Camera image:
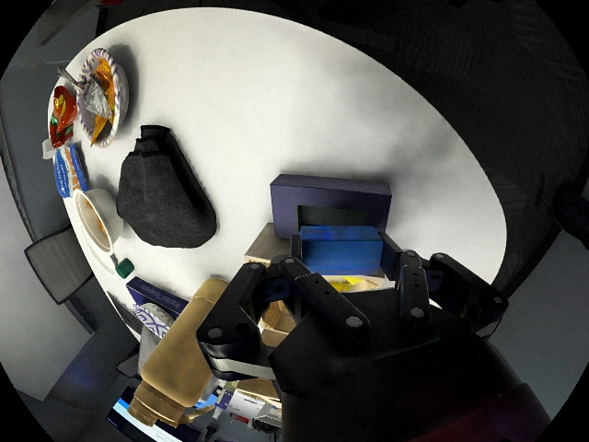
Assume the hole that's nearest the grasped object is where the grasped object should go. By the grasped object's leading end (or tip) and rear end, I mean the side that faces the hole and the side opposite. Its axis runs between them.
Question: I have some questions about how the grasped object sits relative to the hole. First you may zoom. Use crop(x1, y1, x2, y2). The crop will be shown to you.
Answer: crop(300, 170, 440, 310)
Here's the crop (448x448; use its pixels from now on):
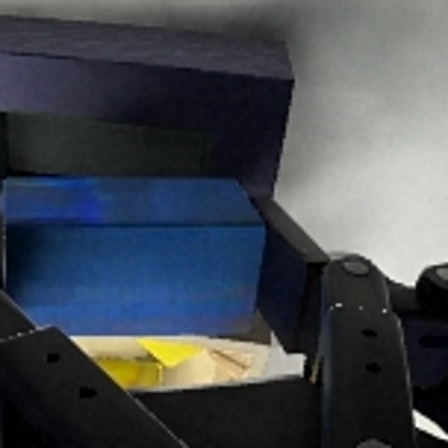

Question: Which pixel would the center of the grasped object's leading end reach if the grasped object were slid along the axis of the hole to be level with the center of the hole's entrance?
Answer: (131, 175)

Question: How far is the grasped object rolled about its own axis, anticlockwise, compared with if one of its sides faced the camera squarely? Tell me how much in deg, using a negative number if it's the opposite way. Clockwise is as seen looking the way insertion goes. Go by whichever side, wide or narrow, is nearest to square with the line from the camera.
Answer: -17

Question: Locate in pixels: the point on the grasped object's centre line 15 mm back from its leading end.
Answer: (126, 257)

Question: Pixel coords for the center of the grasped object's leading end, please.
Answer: (119, 230)

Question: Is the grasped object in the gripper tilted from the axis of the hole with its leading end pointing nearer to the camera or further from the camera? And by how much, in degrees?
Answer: 14° further

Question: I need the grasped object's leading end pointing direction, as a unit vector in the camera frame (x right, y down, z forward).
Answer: [0.06, -0.34, 0.94]

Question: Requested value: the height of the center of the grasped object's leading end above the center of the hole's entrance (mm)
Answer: 27

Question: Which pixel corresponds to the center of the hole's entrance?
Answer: (94, 167)

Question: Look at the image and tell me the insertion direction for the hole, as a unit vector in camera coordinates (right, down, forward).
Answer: [0.28, -0.51, 0.81]

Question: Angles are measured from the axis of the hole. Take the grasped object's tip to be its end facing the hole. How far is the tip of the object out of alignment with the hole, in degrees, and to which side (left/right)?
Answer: 11 degrees, left

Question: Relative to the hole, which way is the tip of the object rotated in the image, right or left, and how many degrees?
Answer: Left, 11 degrees
